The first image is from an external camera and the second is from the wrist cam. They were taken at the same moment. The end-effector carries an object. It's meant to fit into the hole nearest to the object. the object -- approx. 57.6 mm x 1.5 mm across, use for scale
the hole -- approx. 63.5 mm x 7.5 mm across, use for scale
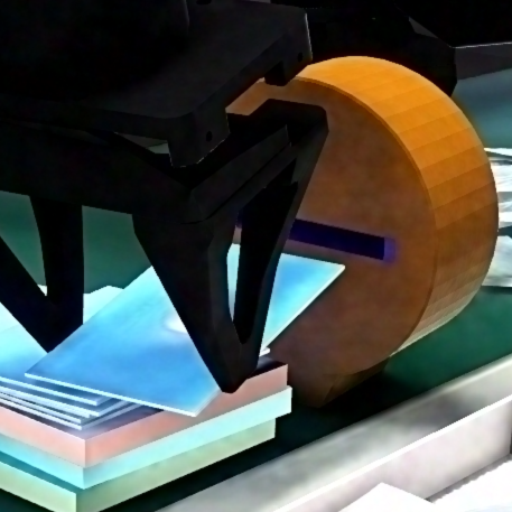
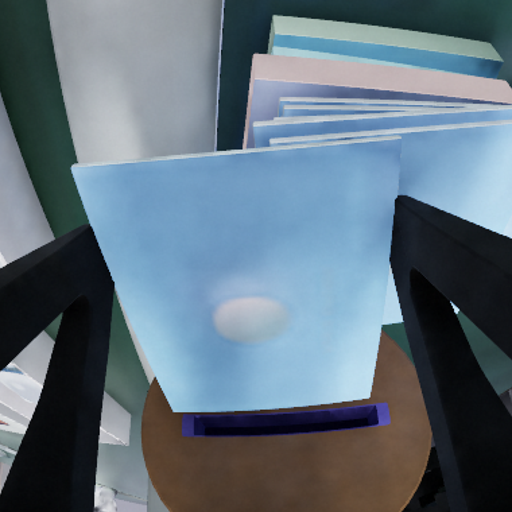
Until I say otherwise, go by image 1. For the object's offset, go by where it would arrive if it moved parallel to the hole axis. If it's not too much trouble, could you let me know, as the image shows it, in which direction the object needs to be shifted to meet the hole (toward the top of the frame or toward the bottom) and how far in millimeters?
Toward the top of the frame, 1.8 mm
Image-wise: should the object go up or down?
Up
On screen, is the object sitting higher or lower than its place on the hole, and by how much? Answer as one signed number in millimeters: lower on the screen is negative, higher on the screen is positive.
-1.8 mm
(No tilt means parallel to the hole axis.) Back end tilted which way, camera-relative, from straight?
Away from the camera.
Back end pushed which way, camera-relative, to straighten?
Toward the camera.
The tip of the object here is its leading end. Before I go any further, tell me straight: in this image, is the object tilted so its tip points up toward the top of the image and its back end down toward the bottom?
Yes
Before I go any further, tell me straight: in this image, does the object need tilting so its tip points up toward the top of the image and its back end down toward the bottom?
No
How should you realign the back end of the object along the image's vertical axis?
Tilt it up
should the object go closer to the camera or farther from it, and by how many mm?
farther from the camera, 3.3 mm
